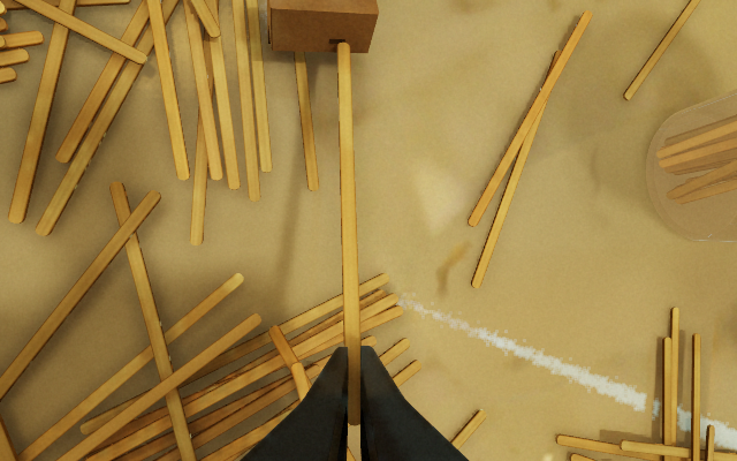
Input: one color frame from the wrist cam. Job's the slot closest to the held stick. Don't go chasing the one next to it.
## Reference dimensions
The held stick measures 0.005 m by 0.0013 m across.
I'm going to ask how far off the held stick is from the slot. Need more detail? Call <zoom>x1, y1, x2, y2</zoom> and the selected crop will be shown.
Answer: <zoom>280, 0, 400, 120</zoom>
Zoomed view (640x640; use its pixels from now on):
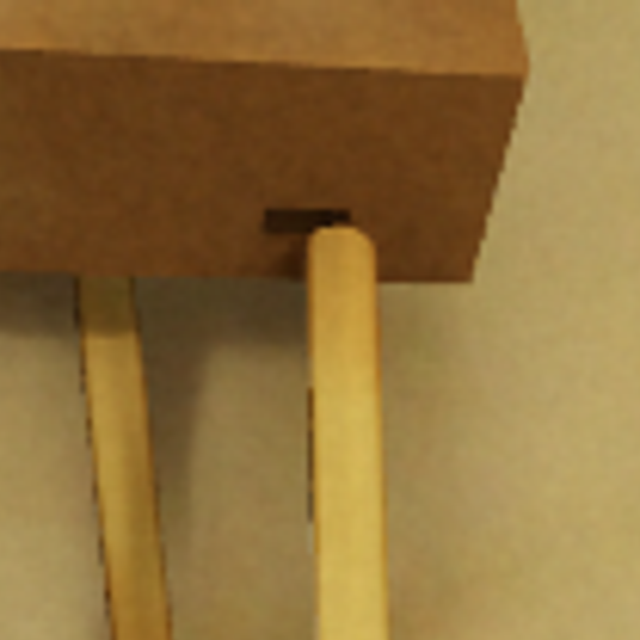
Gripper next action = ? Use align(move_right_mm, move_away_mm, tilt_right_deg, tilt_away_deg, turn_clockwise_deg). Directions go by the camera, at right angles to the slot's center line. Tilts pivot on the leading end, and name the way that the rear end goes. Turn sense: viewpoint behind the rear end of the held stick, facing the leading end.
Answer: align(-2.4, -0.8, 6, 1, 0)
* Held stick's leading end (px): [339, 233]
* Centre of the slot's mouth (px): [304, 222]
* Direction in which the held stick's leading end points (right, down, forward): [-0.04, -0.95, 0.32]
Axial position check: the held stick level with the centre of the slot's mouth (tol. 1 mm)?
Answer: Yes
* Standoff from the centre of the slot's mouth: 0.8 mm
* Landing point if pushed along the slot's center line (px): [338, 225]
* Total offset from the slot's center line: 2.5 mm
